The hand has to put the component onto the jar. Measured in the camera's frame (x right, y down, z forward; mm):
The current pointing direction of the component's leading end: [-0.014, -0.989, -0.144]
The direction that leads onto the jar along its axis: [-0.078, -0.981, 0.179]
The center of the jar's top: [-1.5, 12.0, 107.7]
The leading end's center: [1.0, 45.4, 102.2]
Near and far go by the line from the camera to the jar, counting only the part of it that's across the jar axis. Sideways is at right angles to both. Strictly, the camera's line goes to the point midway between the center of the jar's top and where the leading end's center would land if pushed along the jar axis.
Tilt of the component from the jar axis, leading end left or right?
right
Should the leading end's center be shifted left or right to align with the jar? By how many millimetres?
right, 0.1 mm
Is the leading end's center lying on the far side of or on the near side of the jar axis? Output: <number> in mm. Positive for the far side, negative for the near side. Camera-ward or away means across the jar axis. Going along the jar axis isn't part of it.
0.5
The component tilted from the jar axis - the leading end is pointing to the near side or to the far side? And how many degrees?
near side, 19°
